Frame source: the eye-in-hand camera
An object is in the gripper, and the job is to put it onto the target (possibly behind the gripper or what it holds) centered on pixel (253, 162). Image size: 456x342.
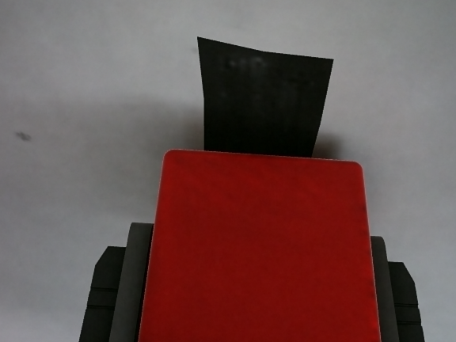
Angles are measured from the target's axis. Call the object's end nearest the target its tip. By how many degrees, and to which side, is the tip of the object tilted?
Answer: 11° to the left
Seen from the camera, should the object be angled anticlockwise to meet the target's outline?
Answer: Yes
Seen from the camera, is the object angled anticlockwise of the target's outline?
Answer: No
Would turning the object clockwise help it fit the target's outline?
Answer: No.
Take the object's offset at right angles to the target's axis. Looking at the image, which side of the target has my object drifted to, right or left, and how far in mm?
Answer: Right, 3.0 mm
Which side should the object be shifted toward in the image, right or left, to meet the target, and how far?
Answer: Left, 3.0 mm
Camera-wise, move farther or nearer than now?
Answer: Nearer
